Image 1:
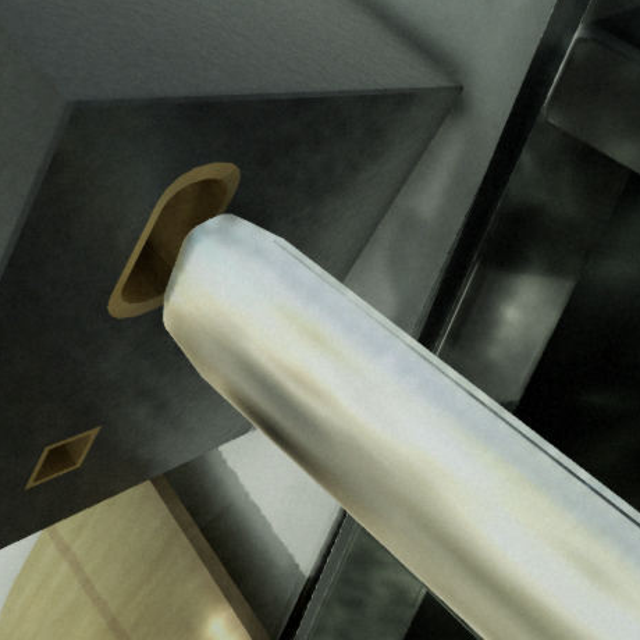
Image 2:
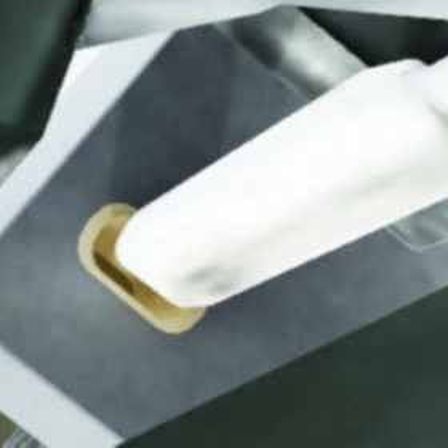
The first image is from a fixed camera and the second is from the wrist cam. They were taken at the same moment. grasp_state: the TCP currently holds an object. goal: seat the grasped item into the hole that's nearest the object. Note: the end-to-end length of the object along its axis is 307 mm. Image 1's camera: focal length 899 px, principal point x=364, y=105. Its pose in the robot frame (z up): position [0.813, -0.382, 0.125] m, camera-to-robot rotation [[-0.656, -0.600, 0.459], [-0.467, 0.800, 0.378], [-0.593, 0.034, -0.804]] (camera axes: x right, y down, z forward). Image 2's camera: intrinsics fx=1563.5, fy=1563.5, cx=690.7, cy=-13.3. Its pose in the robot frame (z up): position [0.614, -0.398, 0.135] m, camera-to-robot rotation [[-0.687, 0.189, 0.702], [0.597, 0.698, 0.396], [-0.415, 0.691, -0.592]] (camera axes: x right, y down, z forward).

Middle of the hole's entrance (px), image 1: x=174, y=242
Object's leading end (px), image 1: x=189, y=263
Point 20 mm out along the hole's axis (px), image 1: x=272, y=359
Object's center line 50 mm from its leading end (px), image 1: x=530, y=546
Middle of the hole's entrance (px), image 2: x=147, y=268
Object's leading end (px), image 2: x=157, y=268
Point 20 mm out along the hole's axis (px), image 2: x=202, y=260
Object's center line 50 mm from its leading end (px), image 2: x=285, y=197
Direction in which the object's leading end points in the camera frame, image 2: [-0.61, 0.33, 0.72]
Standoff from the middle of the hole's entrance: 3.6 mm
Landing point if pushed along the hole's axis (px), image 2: x=147, y=269
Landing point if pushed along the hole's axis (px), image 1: x=173, y=243
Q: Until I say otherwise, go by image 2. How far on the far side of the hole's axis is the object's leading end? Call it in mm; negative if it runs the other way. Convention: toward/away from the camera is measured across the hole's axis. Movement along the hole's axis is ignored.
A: +0.1
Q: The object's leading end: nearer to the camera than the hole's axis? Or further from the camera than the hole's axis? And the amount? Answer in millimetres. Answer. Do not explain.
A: Further, 0.1 mm
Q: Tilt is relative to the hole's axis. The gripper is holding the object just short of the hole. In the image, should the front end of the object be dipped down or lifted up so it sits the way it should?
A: up
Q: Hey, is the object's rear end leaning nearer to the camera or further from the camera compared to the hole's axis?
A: Nearer
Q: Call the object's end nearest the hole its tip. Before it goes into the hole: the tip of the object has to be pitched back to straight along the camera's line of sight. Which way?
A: Toward the lens
